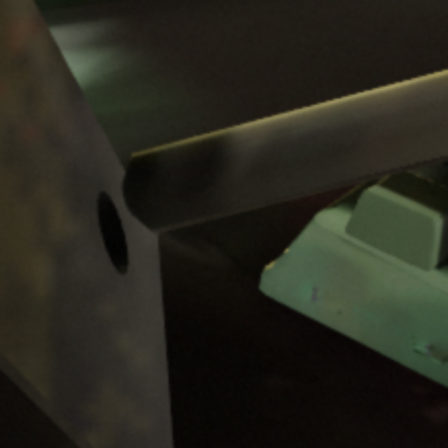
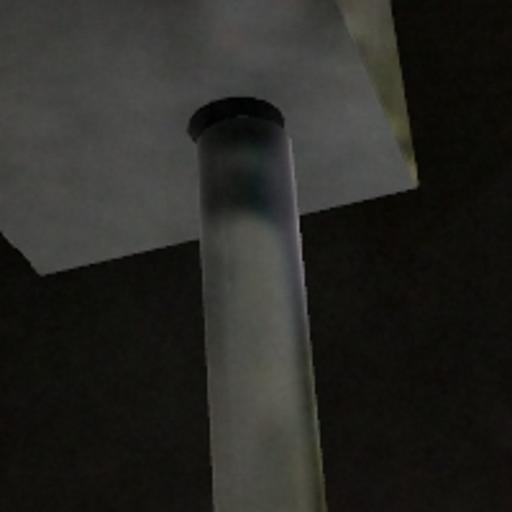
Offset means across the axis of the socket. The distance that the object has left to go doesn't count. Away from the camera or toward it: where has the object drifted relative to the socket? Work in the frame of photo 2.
Toward it
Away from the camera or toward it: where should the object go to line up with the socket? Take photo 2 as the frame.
Away from it
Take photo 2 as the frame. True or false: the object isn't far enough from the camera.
True
